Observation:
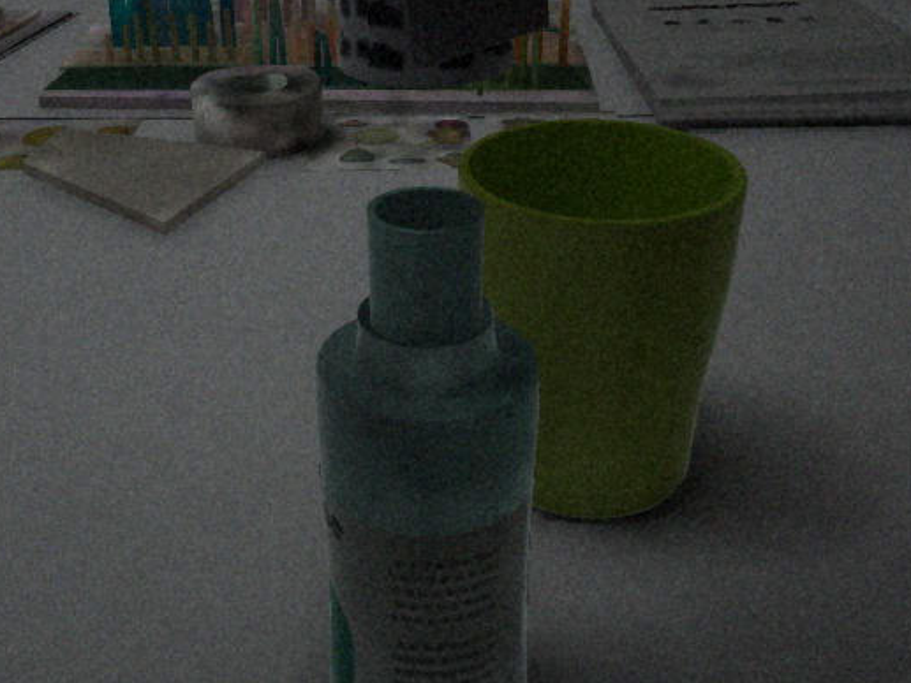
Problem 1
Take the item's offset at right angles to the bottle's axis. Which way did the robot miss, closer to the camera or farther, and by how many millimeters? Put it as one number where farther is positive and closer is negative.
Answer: -4 mm
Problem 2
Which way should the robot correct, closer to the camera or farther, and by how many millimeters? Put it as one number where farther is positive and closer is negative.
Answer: +4 mm
